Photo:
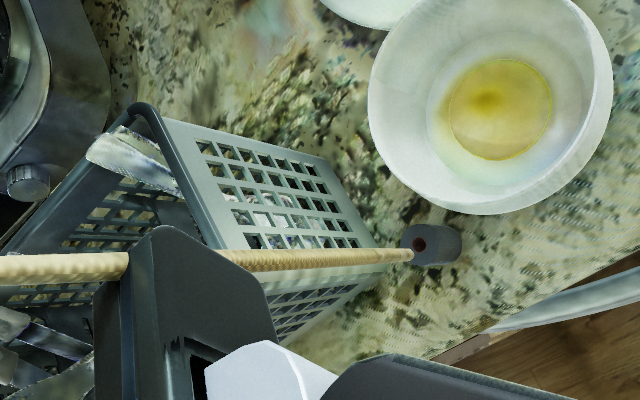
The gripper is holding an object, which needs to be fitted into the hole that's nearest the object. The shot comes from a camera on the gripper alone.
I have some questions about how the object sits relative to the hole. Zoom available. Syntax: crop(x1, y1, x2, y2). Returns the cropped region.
crop(340, 180, 480, 320)
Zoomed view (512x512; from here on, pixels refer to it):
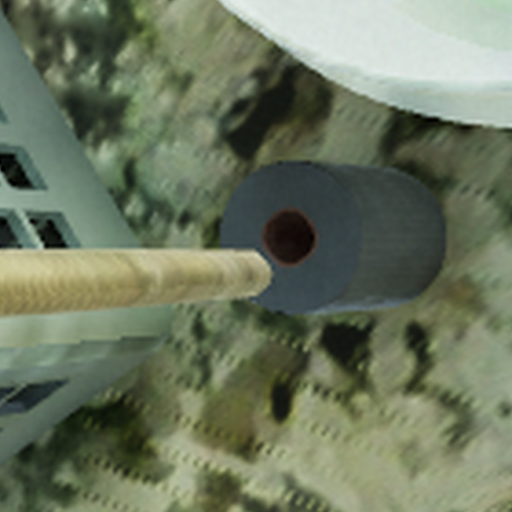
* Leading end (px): (250, 273)
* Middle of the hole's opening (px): (289, 237)
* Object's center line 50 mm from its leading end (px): (150, 277)
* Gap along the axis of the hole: 30.2 mm
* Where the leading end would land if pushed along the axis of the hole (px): (343, 270)
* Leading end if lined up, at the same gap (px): (193, 237)
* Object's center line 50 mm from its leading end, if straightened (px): (49, 280)
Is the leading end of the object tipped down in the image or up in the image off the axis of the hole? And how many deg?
0°
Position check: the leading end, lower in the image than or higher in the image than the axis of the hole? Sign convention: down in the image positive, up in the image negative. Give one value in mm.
4.6
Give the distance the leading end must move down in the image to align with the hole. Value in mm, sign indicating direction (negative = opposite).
-4.6
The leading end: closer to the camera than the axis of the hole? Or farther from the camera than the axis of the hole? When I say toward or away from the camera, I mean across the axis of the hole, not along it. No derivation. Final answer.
Closer
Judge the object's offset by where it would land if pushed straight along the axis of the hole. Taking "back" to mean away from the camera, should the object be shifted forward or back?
back
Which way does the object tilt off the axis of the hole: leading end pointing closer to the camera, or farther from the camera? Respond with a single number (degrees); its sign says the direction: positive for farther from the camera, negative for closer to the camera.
13
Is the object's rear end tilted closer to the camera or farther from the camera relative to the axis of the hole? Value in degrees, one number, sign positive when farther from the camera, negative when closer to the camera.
-13
